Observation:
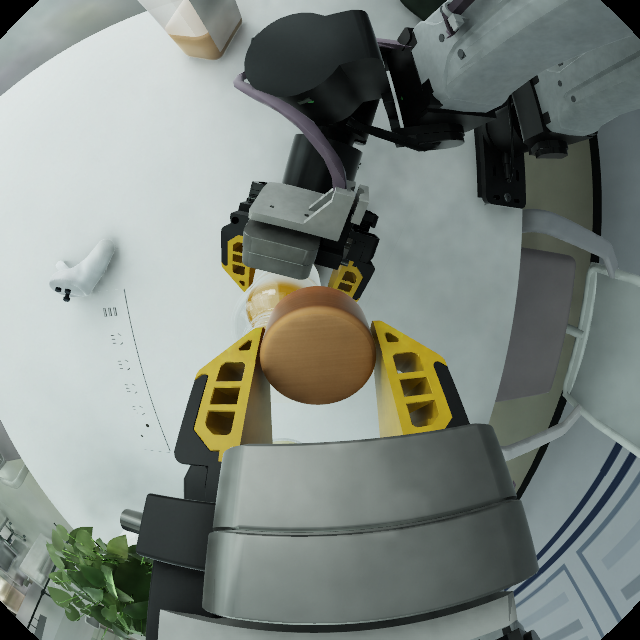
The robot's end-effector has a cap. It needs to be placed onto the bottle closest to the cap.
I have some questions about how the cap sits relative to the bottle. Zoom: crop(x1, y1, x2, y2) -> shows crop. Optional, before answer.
crop(200, 220, 430, 450)
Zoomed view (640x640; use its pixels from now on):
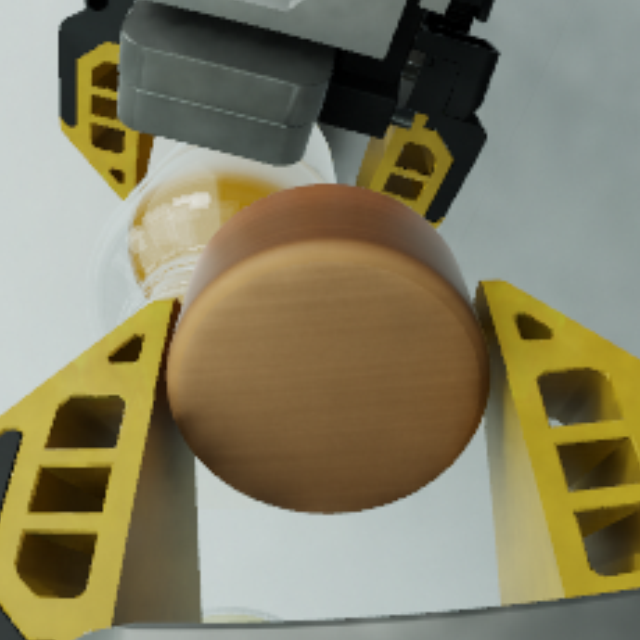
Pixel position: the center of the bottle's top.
[201, 367]
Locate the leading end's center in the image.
[326, 313]
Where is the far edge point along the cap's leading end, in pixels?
[308, 425]
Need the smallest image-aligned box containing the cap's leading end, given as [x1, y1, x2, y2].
[188, 180, 464, 426]
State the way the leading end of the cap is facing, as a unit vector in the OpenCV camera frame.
[-0.02, -0.44, 0.90]
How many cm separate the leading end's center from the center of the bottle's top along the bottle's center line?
0.88 cm
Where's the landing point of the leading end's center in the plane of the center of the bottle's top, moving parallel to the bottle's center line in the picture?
[325, 296]
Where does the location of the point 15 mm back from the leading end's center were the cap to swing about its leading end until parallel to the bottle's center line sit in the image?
[329, 346]
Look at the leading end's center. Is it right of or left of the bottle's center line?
Right
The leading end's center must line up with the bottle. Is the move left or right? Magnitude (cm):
2.19 cm left
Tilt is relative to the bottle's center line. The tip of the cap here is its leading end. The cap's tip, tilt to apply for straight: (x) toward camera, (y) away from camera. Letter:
y
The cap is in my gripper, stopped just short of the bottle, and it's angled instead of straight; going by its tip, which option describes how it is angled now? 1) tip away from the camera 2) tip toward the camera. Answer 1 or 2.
2
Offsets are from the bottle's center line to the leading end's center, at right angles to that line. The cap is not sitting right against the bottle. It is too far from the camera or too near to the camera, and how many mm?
Too near to the camera, by 17.6 mm.
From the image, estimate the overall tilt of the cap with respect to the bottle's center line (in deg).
7.8
